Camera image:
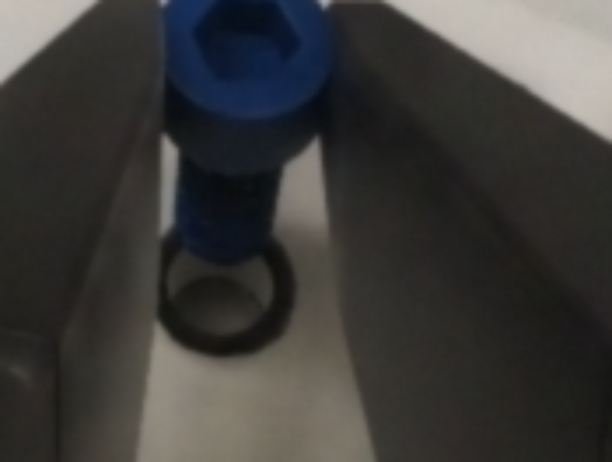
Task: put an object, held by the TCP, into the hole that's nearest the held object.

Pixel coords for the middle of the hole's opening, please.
(220,282)
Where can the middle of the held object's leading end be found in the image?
(222,222)
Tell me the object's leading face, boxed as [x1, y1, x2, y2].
[173, 177, 272, 269]
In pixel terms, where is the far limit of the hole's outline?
(224,232)
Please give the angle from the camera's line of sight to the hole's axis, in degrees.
23.9
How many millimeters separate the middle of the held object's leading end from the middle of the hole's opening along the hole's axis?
4.5 mm
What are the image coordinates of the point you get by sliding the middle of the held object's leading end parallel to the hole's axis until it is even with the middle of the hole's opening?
(220,247)
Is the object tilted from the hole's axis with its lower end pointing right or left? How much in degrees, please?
0.8 degrees left
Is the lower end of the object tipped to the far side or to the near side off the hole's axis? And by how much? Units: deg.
0.2 degrees to the near side
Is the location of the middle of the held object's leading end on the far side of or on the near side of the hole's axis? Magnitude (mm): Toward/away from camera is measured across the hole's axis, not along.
3.1 mm to the far side
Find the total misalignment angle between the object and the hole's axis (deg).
0.8
